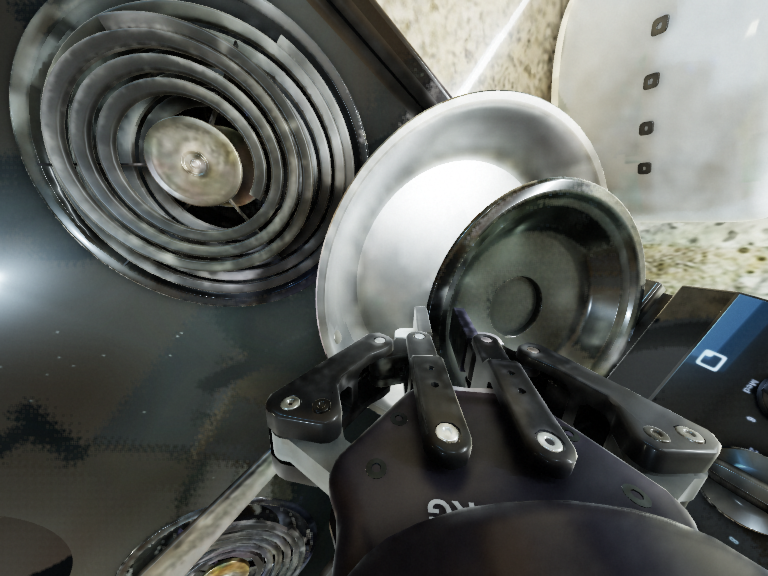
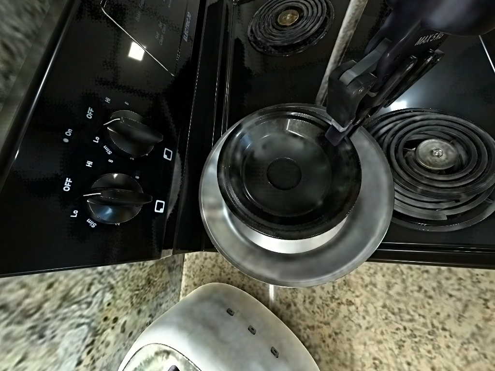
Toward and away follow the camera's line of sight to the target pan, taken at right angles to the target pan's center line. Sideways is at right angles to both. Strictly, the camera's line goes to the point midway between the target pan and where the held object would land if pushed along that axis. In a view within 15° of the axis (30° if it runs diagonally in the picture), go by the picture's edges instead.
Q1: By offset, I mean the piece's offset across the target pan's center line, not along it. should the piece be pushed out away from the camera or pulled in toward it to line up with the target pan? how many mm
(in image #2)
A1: pulled in toward the camera, 2.1 mm
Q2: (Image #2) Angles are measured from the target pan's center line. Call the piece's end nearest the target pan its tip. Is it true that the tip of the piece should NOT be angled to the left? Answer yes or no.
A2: yes
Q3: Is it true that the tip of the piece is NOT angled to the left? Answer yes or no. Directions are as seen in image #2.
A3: no
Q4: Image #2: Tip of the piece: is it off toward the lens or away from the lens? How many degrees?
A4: Away from the lens, 2°
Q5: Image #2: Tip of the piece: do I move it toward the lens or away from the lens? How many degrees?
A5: Toward the lens, 2°
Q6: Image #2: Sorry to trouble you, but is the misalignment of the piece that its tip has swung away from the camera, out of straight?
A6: Yes
